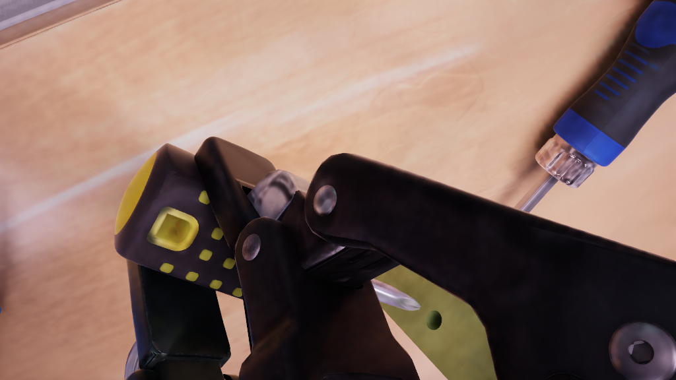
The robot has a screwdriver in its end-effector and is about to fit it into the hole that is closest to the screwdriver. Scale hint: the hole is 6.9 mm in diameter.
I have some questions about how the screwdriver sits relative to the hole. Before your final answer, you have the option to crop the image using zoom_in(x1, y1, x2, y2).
zoom_in(350, 260, 460, 370)
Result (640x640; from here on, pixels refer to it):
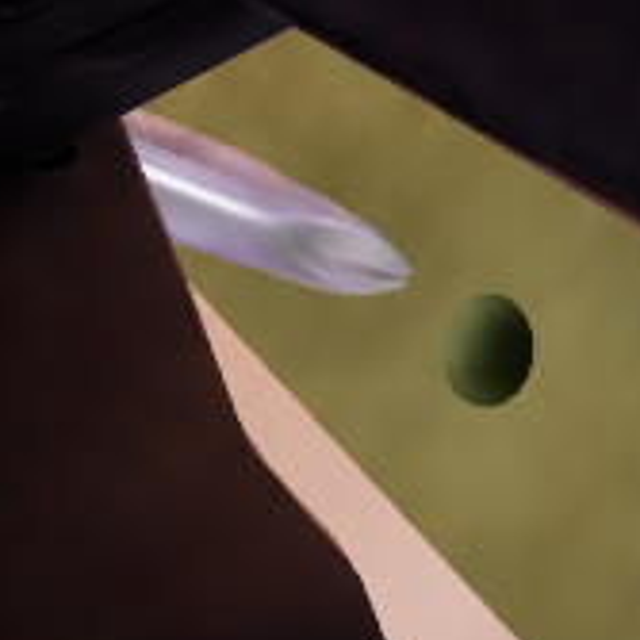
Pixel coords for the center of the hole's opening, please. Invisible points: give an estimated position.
x=487, y=350
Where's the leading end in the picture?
x=402, y=275
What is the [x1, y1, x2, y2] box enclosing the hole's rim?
[442, 294, 533, 407]
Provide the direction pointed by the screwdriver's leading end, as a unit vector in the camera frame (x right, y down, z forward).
[0.79, 0.40, 0.45]
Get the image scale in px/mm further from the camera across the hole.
13.3
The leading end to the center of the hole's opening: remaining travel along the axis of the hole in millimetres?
9.7 mm
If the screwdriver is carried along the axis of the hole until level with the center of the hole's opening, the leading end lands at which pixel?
x=501, y=302
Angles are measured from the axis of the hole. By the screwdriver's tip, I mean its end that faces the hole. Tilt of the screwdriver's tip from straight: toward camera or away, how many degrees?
Toward, 9°
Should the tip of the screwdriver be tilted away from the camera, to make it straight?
Yes
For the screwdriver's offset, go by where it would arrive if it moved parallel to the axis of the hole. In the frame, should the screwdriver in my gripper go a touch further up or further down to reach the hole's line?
down
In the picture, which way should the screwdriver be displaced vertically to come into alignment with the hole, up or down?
Down
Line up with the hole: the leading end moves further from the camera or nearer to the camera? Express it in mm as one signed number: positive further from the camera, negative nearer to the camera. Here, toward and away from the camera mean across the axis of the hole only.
0.3
